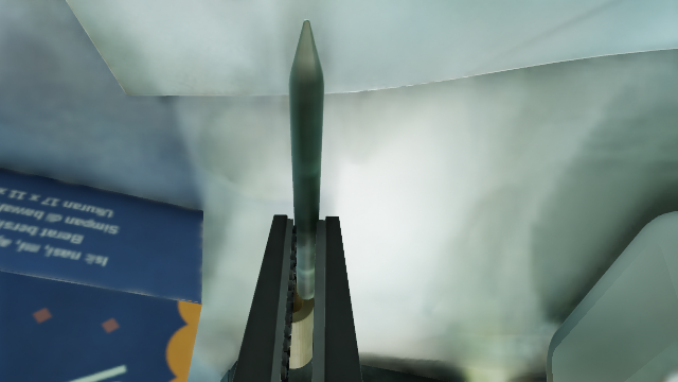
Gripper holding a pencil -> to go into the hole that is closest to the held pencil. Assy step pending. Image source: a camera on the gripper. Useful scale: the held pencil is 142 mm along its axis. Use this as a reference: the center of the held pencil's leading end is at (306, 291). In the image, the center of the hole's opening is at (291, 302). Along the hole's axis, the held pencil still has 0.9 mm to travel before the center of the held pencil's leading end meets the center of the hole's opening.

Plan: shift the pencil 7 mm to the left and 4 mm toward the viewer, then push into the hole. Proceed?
No. Tilt the pencil's rear end 9 degrees away from the viewer, pivoting on its leading end. Then make that move, and push it straight in.

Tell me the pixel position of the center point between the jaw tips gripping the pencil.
(306, 244)

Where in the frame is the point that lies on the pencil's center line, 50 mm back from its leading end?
(306, 237)

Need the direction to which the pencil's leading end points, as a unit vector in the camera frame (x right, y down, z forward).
[-0.06, 0.55, 0.84]

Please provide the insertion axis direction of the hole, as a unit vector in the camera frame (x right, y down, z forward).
[-0.04, 0.68, 0.74]

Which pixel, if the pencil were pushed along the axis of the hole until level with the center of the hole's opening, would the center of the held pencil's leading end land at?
(306, 292)

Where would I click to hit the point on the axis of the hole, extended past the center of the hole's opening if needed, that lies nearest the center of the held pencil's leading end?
(291, 301)

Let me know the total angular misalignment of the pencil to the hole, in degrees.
9 degrees
